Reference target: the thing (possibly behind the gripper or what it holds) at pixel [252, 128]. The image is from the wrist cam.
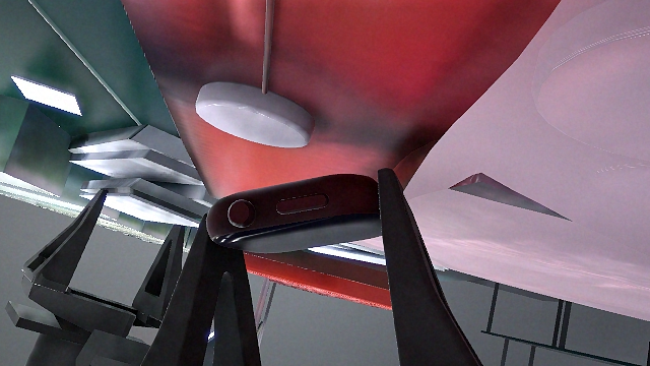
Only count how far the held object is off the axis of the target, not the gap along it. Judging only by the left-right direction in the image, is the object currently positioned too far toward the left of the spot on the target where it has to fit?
No
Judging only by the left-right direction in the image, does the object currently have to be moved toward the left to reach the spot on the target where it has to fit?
Yes
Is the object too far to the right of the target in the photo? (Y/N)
Y
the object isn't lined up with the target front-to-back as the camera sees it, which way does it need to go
forward, toward the camera
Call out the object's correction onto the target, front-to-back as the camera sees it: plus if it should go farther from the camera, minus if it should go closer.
-3 mm
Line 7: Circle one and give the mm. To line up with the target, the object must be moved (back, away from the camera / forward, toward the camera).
Forward, toward the camera, 3 mm
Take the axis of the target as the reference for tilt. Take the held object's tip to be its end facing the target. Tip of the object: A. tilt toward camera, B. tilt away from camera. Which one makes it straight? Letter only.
A
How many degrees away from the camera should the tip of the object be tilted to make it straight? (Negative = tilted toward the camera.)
-5°
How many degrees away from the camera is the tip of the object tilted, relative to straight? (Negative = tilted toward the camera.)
5°
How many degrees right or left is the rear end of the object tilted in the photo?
21° right.
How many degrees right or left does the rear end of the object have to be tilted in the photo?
21° left.
